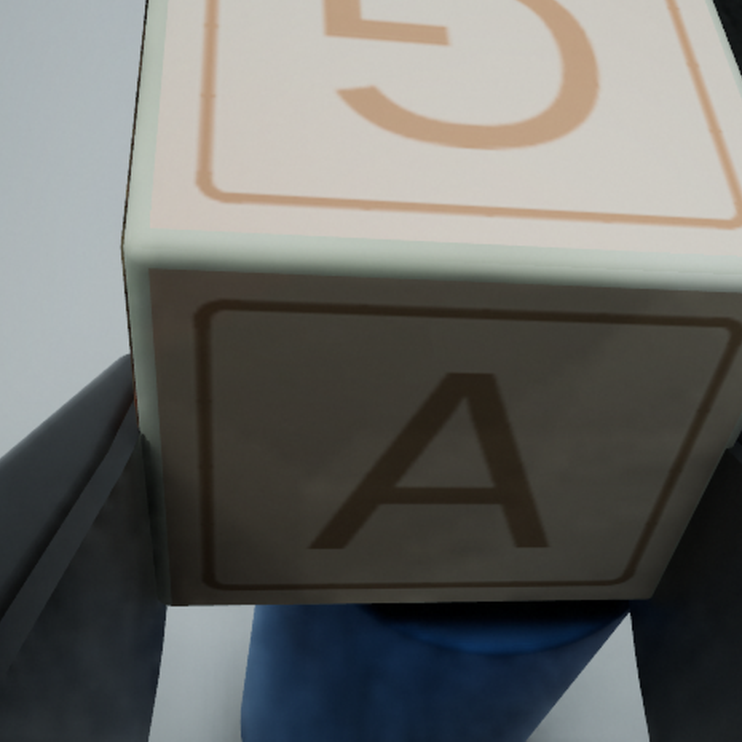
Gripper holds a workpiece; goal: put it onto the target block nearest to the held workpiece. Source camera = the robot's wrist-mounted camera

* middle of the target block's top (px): (487, 450)
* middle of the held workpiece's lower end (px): (401, 421)
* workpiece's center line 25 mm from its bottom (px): (463, 121)
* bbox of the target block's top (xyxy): [277, 283, 684, 652]
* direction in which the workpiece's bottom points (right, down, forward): [-0.18, 0.64, 0.75]
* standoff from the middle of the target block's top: 4 mm
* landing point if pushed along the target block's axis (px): (393, 448)
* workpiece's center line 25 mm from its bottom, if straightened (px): (476, 168)
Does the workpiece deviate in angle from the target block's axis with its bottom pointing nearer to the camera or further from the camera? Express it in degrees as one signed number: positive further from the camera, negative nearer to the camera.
-6.5
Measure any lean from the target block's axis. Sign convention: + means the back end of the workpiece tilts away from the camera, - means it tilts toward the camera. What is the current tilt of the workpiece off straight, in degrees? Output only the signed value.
+6.5
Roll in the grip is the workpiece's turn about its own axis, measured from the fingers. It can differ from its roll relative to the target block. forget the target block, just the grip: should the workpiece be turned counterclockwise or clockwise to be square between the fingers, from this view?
clockwise
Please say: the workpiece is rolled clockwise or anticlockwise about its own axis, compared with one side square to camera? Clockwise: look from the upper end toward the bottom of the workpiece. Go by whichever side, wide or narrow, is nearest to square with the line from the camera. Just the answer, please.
anticlockwise
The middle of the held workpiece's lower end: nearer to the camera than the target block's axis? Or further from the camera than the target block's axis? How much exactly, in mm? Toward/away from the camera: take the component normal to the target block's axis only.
nearer, 2 mm
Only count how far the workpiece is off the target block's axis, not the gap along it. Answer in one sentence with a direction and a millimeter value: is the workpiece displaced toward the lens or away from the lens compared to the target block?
It is displaced 2 mm toward the lens.
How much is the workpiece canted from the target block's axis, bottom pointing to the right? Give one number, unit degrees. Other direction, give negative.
3.4
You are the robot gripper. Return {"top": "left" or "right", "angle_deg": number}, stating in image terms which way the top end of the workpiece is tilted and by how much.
{"top": "left", "angle_deg": 3.4}
